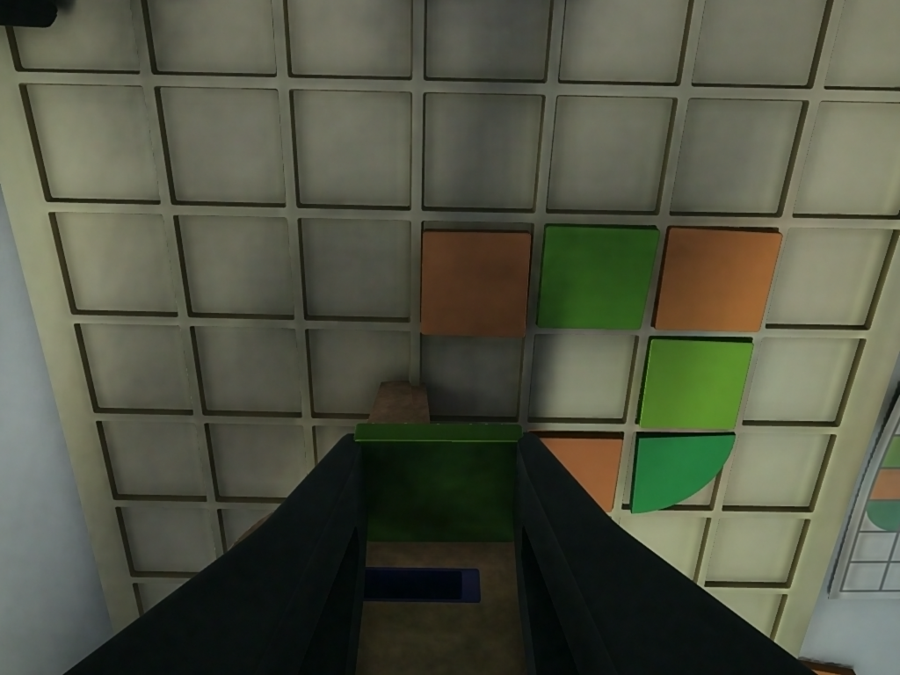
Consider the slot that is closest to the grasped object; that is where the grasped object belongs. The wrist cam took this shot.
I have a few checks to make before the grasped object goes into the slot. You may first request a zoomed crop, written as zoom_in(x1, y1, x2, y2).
zoom_in(190, 205, 660, 675)
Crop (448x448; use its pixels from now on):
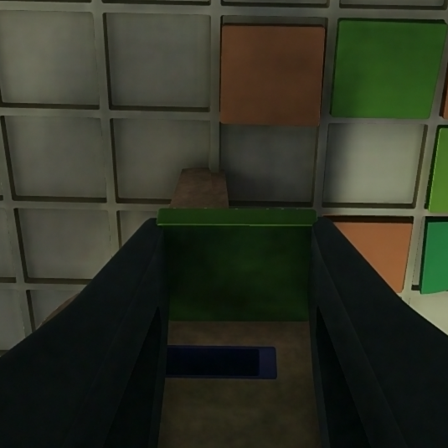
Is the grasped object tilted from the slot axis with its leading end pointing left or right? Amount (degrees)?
0.8° right
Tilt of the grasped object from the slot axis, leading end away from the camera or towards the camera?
Away
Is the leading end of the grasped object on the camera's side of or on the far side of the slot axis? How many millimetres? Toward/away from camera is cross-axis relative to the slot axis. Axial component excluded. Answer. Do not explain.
3.3 mm to the far side
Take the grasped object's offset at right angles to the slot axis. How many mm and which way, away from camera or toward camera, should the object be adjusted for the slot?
3.3 mm toward the camera.
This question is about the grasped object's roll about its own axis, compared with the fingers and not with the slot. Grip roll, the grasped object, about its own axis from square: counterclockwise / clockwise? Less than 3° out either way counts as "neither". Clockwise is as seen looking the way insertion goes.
neither
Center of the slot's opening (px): (180, 361)
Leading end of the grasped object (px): (239, 313)
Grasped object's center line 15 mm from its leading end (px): (239, 261)
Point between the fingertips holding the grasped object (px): (238, 244)
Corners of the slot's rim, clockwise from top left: (105, 346), (259, 349), (259, 376), (98, 373)
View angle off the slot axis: 44.9°
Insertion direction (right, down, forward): [-0.02, 0.90, 0.44]
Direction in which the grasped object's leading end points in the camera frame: [-0.02, 0.77, 0.64]
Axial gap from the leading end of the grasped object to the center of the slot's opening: 8.1 mm
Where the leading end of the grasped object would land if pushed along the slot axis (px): (238, 346)
